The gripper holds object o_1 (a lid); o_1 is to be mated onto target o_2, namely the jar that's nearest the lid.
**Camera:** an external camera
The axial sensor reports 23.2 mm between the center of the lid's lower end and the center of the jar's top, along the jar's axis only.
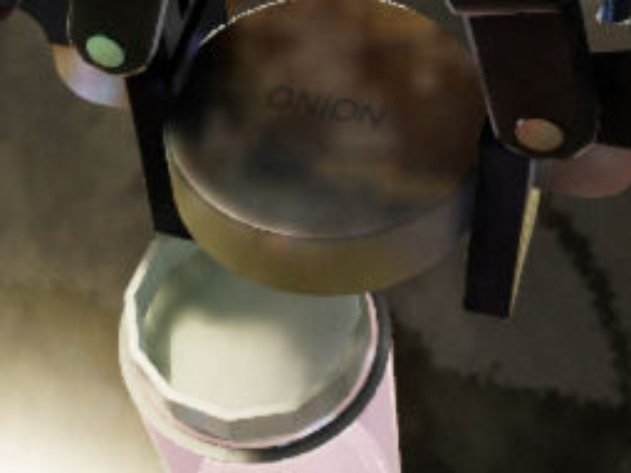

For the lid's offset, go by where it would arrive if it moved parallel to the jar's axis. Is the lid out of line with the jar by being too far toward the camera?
No
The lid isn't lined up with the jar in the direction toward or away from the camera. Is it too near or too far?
Too far
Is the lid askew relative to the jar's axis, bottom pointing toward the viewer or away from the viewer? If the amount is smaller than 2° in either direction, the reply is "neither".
toward
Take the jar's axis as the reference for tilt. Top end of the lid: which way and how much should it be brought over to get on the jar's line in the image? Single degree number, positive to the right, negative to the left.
-3°
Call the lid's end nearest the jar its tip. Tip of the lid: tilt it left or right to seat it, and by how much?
Right by 3°
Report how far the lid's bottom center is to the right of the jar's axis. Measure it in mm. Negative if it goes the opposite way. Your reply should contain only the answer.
15.3
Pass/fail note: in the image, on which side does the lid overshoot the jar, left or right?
Right
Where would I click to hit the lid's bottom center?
x=326, y=166
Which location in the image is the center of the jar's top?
x=245, y=304
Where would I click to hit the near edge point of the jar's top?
x=264, y=418
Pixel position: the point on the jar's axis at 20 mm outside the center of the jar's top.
x=228, y=240
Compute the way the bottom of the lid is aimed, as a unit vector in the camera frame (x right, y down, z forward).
[0.14, 0.60, 0.78]
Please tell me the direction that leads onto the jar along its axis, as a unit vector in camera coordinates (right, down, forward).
[0.19, 0.51, 0.84]
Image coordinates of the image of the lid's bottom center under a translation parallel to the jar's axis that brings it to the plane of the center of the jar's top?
x=336, y=247
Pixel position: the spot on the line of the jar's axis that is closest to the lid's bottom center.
x=225, y=229
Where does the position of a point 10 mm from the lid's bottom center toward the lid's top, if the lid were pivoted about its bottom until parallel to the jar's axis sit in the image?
x=322, y=127
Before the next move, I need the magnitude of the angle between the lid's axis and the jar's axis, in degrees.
7°
